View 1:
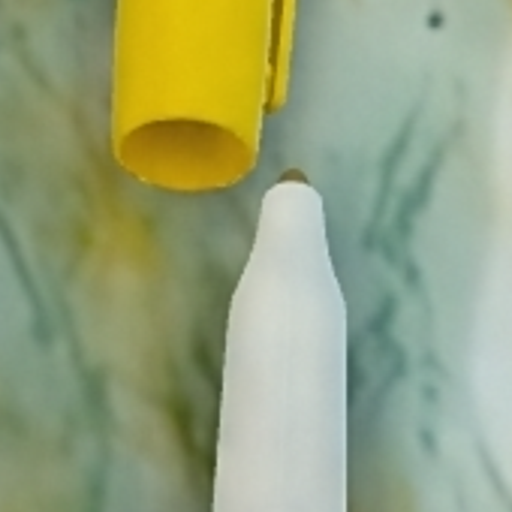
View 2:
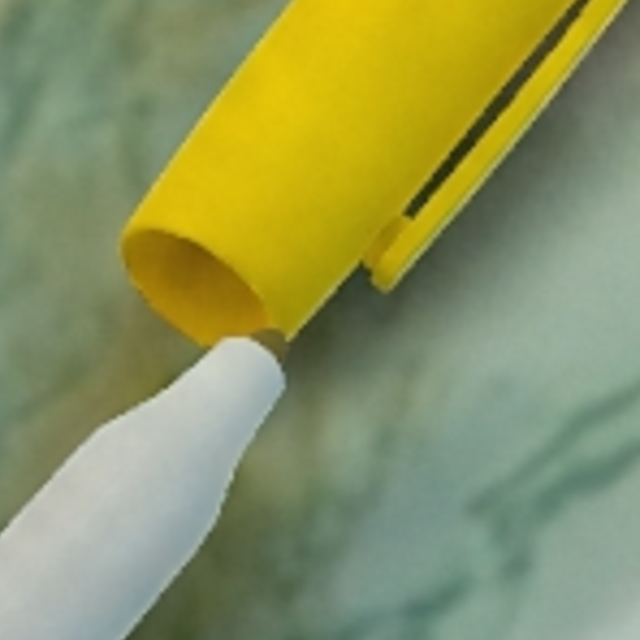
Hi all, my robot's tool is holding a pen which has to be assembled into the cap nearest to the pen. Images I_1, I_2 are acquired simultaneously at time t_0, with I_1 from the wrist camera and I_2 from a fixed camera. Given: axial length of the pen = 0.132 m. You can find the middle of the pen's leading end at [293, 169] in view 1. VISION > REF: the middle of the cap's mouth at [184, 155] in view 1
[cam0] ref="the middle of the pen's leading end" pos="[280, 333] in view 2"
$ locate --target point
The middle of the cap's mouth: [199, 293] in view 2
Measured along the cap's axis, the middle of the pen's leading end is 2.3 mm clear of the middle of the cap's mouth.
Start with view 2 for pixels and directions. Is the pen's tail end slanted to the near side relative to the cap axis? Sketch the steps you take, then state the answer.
If it were straight, the pen would be seen about 63° from end-on
It's seen about 61° from end-on
Its tail end leans 63 - 61 = 2° to the near side, so its leading end points to the far side
Final answer: Yes
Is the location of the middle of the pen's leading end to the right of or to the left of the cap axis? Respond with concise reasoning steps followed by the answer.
Leading end at [280, 333], cap at [199, 293]
Gap along the axis ≈ 2.3 mm
Pushed straight in, it lands at [304, 302]
Its miss has a component of 88.5 px right
Scale that way ≈ 18.76 px/mm
Offset = 88.5 / 18.76 = 4.7 mm
Final answer: Right
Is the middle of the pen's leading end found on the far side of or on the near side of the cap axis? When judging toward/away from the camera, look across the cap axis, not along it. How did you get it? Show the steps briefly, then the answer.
View 2: leading end at [280, 333], cap at [199, 293]
View 1: leading end at [293, 169], cap at [184, 155]
Let g be the gap along the axis, d the offset away from view 2's camera, and s the offset to the right in view 2
s ≈ 4.7 mm
In view 2 it looks -1.0 mm out along the axis: 0.89 g + 0.45 d = -1.0
In view 1 it looks 7.9 mm across the axis (right is positive): -0.6 d + 0.8 s = 7.9
Solving: g = 2.4 mm, d = -6.9 mm
Final answer: Near side
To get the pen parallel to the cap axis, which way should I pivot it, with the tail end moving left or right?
Right
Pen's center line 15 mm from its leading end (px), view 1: [286, 348]
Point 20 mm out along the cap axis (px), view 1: [167, 400]
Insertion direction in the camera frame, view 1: [0.03, -0.87, 0.50]
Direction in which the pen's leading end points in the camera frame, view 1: [0.02, -0.84, 0.55]
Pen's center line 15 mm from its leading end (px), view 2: [117, 522]
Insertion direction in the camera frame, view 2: [0.56, -0.69, 0.46]
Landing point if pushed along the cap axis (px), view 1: [295, 143]
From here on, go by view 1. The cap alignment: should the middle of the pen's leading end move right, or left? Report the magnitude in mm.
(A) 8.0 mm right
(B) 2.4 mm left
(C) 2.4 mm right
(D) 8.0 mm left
D
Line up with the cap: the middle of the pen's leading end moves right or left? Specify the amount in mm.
8.0 mm left
